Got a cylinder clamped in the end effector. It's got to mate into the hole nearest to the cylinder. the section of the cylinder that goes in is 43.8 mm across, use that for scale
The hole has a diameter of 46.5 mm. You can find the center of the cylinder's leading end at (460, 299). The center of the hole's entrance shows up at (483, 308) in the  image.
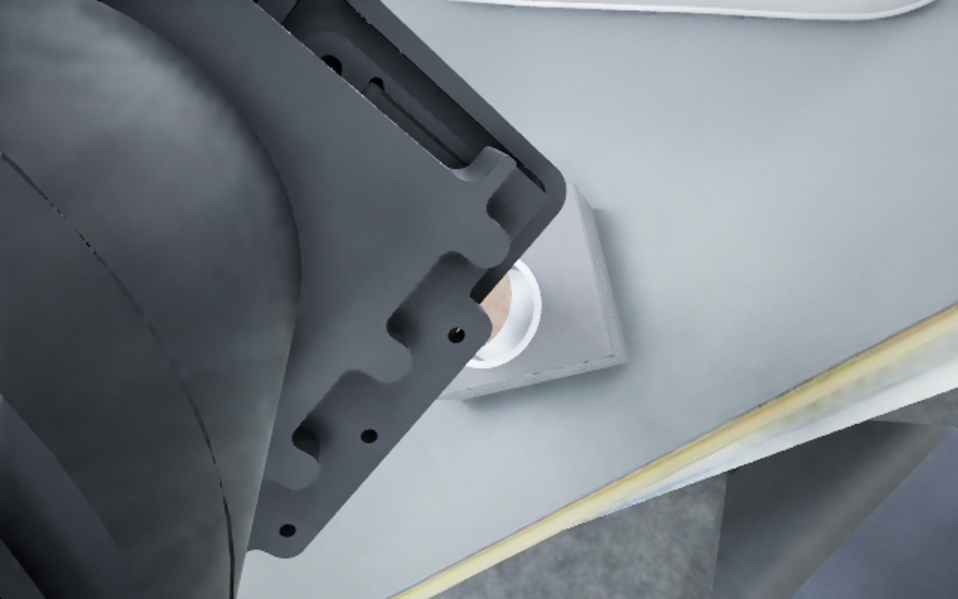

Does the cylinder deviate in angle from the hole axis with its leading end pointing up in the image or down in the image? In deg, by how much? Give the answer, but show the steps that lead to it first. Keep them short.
Leading end at (460, 299)
10 mm back along its center line: (448, 294)
If it were straight, that would be at (448, 294)
The difference has a component of 0.3 px up in the image
At about 2.65 px/mm, that's 0.3 / 2.65 = 0.1 mm
Its back end leans asin(0.1 / 10) = 1° that way, so its leading end points down in the image
=> Down, 1°

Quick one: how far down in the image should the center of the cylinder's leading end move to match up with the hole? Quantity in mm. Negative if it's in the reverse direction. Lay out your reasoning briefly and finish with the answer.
Leading end at (460, 299), hole at (483, 308)
Gap along the axis ≈ 28.9 mm
Pushed straight in, it lands at (488, 310)
Its miss has a component of 0.4 px down in the image
Scale that way ≈ 2.28 px/mm
Offset = 0.4 / 2.28 = 0.2 mm
=> -0.2

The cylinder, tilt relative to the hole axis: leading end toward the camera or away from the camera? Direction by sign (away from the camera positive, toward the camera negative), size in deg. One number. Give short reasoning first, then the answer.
Leading end at (460, 299)
10 mm back along its center line: (448, 294)
If it were straight, that would be at (448, 294)
The difference has a component of 0.4 px away from the camera
At about 2.33 px/mm, that's 0.4 / 2.33 = 0.2 mm
Its back end leans asin(0.2 / 10) = 1° that way, so its leading end points toward the camera
=> -1

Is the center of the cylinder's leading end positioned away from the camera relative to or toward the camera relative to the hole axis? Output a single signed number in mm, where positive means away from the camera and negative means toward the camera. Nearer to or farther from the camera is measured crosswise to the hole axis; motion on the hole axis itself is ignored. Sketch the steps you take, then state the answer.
Leading end at (460, 299), hole at (483, 308)
Gap along the axis ≈ 28.9 mm
Pushed straight in, it lands at (488, 310)
Its miss has a component of 5.3 px toward the camera
Scale that way ≈ 2.07 px/mm
Offset = 5.3 / 2.07 = 2.6 mm
=> -2.6
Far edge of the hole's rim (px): (440, 290)
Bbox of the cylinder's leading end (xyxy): [412, 245, 512, 354]
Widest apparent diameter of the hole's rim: 105 px
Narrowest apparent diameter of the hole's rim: 95 px
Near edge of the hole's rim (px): (530, 326)
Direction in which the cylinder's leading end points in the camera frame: [0.41, 0.19, 0.89]
